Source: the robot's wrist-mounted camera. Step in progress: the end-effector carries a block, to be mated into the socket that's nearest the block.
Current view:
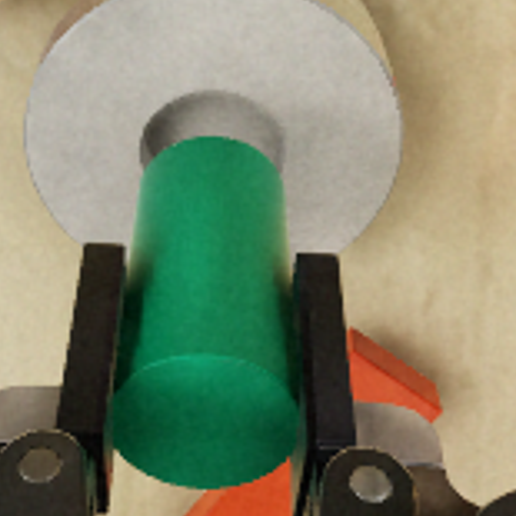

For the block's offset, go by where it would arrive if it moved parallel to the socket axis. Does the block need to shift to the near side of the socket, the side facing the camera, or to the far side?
far

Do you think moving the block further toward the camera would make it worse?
Yes

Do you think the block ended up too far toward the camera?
Yes

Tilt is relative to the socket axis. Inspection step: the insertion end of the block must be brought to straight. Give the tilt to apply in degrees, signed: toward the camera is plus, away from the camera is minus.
2°
